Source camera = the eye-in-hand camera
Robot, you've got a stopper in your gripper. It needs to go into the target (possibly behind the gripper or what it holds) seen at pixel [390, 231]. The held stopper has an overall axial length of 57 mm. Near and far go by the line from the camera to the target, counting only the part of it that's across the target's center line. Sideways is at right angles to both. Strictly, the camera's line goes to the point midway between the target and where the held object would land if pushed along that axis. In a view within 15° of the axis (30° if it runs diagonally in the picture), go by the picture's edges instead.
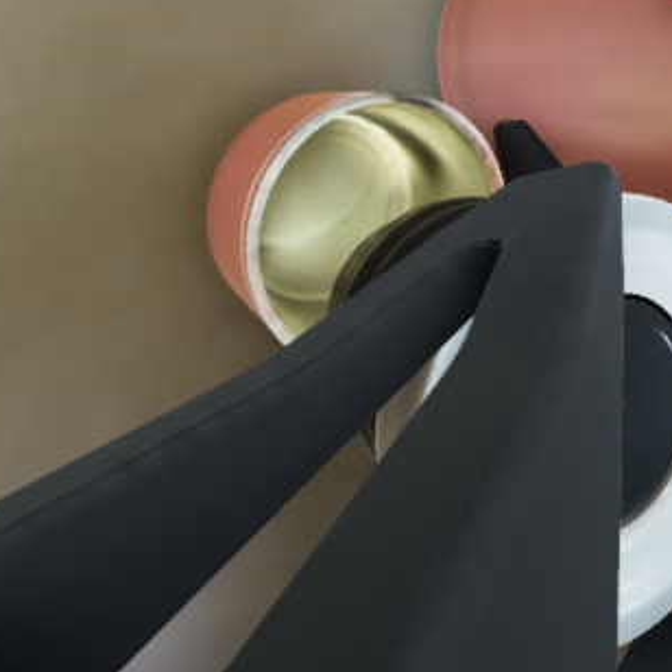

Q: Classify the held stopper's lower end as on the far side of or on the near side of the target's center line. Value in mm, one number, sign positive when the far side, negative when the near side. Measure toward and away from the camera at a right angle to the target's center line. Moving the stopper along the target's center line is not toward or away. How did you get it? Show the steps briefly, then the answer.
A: Leading end at (413, 306), target at (390, 231)
Gap along the axis ≈ 39.9 mm
Pushed straight in, it lands at (333, 261)
Its miss has a component of 37.6 px to the near side
Scale that way ≈ 4.07 px/mm
Offset = 37.6 / 4.07 = 9.2 mm
Final answer: -9.2
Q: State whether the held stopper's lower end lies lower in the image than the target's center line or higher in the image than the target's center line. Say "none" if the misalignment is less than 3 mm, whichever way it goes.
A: Lower
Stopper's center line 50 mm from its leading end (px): (588, 400)
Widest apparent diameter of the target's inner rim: 270 px
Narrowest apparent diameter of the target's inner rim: 231 px
